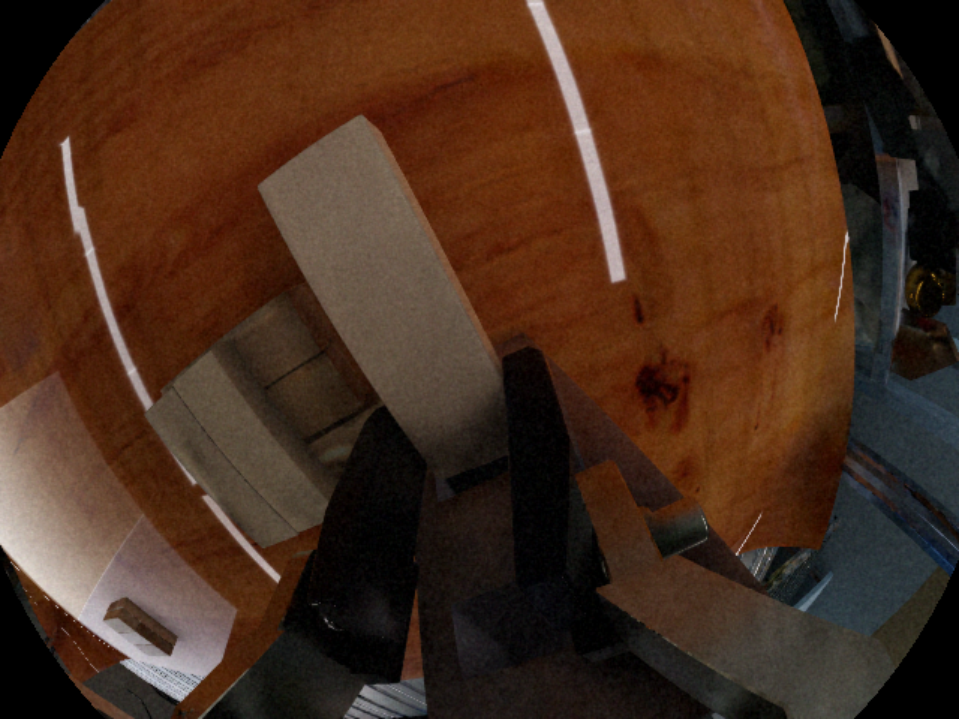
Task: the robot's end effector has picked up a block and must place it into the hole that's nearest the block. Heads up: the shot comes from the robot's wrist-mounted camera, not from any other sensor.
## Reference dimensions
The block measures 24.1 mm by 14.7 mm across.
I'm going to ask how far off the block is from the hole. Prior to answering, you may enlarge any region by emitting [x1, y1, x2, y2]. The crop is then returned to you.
[190, 220, 650, 680]
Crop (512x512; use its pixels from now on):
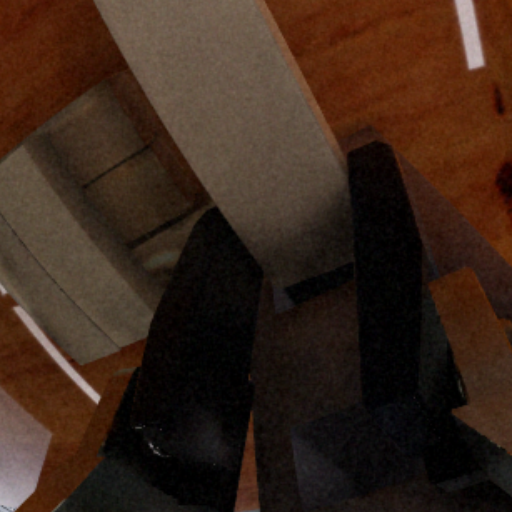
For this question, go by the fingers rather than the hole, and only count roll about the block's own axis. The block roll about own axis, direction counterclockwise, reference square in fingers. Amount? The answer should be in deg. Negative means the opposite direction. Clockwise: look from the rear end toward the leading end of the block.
0
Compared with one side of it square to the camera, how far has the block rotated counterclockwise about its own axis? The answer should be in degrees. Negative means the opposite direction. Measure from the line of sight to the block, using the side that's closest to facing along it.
-16
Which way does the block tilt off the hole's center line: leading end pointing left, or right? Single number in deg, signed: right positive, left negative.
+1
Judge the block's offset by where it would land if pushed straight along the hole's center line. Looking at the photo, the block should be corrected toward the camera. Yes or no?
No
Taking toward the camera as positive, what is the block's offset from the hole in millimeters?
3 mm
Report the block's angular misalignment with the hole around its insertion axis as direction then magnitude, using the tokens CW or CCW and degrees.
CW 8
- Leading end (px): (327, 251)
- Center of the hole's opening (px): (321, 270)
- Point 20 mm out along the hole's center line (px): (280, 204)
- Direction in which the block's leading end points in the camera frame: [0.43, 0.82, 0.38]
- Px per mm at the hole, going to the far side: 2.5
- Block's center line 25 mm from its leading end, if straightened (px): (272, 157)
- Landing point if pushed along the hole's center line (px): (337, 268)
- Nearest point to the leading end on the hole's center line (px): (310, 253)
